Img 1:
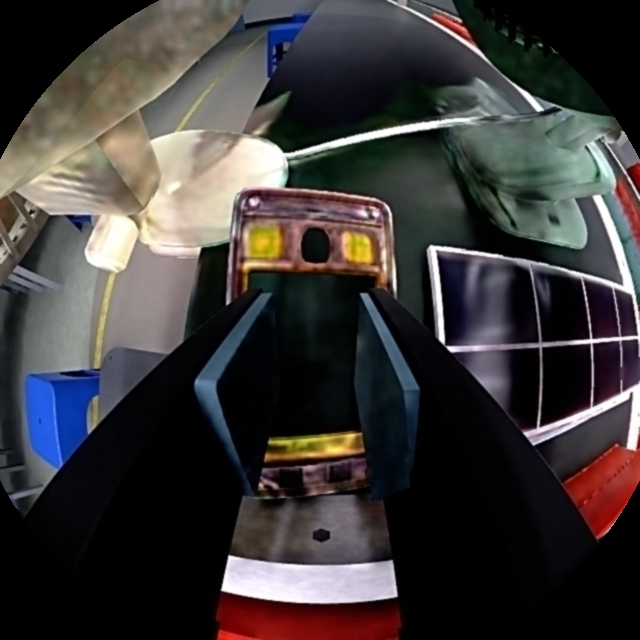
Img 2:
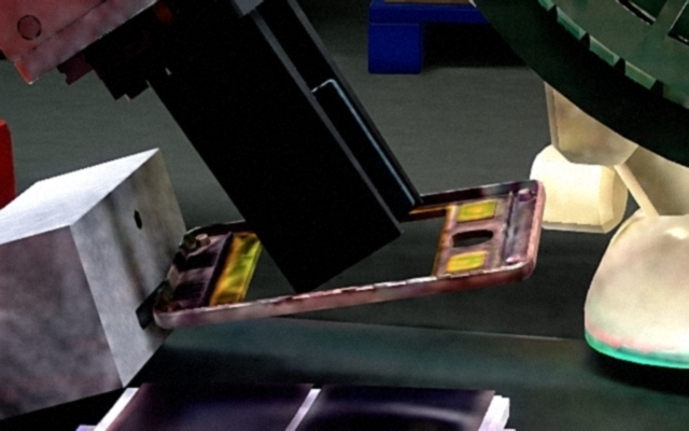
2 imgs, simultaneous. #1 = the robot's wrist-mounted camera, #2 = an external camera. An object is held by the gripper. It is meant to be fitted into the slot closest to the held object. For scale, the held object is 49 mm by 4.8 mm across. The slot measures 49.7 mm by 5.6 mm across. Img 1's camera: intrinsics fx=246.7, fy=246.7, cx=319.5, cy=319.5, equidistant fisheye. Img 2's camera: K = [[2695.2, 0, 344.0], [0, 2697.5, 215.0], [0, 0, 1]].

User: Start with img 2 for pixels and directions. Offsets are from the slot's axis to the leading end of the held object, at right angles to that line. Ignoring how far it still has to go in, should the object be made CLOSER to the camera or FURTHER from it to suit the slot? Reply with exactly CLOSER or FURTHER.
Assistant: CLOSER
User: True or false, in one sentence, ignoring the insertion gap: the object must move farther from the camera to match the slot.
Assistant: False, it must not move farther from the camera.
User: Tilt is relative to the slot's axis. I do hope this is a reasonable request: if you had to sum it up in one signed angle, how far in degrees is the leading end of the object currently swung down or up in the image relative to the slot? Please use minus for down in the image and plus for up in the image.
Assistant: +7°
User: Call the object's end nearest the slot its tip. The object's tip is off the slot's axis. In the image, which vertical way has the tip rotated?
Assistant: Up
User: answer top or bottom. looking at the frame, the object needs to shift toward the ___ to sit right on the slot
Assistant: bottom
